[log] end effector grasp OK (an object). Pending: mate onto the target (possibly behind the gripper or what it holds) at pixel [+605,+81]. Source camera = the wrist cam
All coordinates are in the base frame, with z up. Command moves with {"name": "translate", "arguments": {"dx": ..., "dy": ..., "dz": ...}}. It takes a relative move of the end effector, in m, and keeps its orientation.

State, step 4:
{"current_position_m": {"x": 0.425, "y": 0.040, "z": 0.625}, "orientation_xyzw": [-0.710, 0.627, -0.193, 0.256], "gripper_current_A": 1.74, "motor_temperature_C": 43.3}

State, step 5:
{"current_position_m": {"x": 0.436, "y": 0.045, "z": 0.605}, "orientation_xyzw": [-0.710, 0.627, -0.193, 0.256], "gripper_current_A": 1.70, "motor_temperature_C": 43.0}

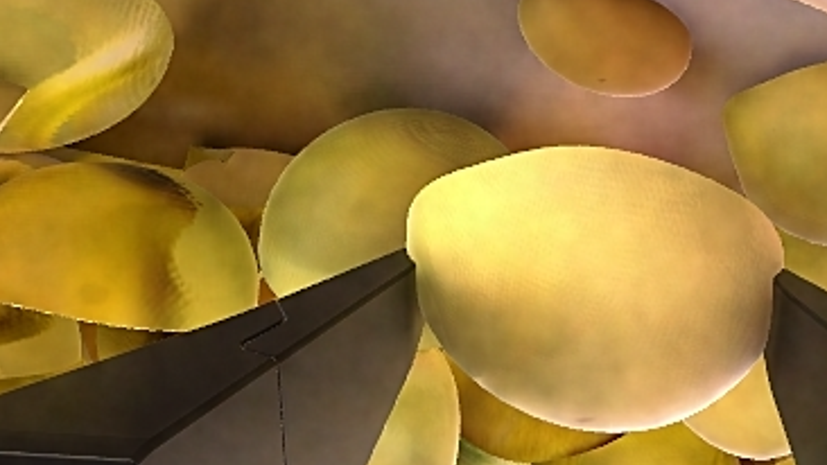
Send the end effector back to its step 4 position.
{"name": "translate", "arguments": {"dx": -0.011, "dy": -0.005, "dz": 0.020}}

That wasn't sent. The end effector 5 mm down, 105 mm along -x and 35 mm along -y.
{"name": "translate", "arguments": {"dx": -0.105, "dy": -0.035, "dz": -0.005}}

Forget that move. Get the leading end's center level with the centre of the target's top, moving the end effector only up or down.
{"name": "translate", "arguments": {"dx": 0.000, "dy": 0.000, "dz": -0.034}}
